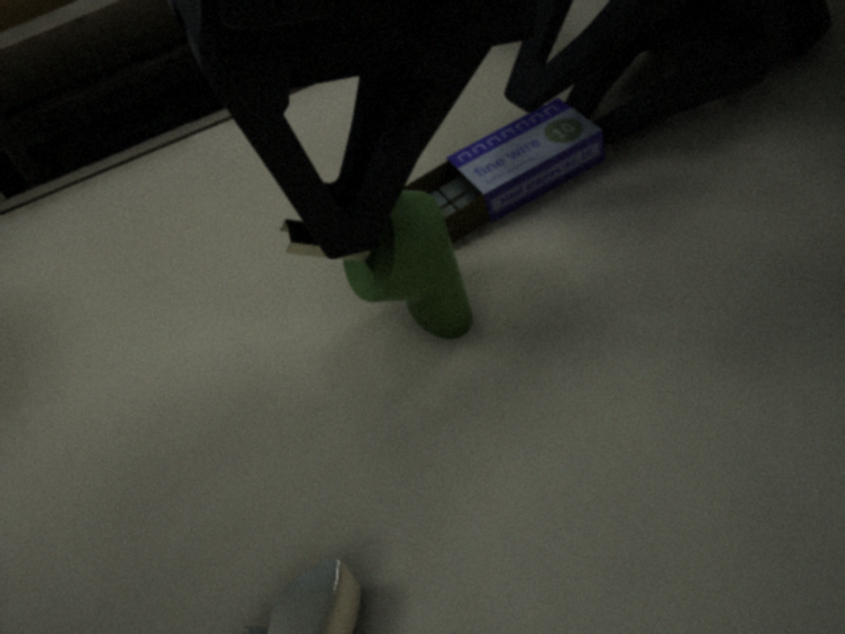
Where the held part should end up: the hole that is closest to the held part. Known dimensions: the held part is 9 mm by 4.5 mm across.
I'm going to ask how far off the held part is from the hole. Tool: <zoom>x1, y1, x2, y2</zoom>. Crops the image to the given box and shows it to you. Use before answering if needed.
<zoom>280, 160, 460, 340</zoom>
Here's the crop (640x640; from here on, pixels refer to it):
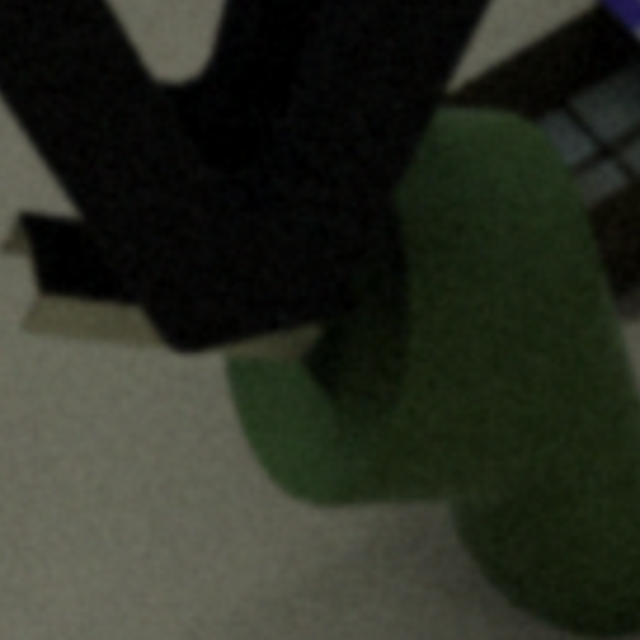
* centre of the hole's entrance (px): (310, 306)
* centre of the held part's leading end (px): (299, 305)
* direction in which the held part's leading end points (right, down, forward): [0.84, 0.06, 0.53]
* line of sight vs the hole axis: 61°
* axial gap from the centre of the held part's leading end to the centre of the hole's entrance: 3 mm
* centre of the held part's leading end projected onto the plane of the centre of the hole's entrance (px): (326, 304)
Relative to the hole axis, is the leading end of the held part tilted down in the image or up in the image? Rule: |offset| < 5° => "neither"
down
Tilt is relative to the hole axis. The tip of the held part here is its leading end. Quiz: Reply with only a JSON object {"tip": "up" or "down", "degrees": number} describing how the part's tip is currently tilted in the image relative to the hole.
{"tip": "down", "degrees": 6}
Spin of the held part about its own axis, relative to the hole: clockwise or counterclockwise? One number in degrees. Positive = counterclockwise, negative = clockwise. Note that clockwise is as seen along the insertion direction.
-17
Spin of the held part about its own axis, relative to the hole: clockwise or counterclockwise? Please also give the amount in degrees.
17° clockwise
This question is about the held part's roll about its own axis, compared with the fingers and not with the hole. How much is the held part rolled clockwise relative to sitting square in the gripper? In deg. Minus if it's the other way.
14
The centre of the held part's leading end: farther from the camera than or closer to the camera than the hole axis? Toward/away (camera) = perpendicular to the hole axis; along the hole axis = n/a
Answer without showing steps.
closer
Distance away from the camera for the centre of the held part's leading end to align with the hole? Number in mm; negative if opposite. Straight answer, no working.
3
